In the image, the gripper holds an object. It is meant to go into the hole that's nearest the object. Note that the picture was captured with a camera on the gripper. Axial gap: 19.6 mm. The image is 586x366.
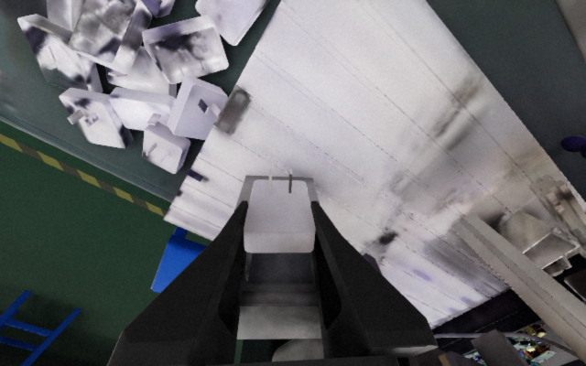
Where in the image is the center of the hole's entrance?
(282, 244)
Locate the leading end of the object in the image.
(279, 220)
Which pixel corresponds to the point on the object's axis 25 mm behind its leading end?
(280, 186)
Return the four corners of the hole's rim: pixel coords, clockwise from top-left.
(256, 216), (308, 217), (318, 283), (244, 283)
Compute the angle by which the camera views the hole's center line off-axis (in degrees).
43.5°
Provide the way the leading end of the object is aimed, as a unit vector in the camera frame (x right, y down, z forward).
[-0.06, 0.86, 0.51]
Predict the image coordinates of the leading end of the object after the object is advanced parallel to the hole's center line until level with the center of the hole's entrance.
(278, 242)
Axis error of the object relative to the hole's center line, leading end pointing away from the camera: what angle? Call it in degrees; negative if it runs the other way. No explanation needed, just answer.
+0.3
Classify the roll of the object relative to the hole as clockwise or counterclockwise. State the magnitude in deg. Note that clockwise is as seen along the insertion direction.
counterclockwise, 0.8°
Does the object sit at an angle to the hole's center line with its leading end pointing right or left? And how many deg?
right, 0.6°
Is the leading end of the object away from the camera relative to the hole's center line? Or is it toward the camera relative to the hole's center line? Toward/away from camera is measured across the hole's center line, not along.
away
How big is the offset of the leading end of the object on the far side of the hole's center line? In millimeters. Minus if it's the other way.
+2.2
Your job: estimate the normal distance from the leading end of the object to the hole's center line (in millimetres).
3.3 mm
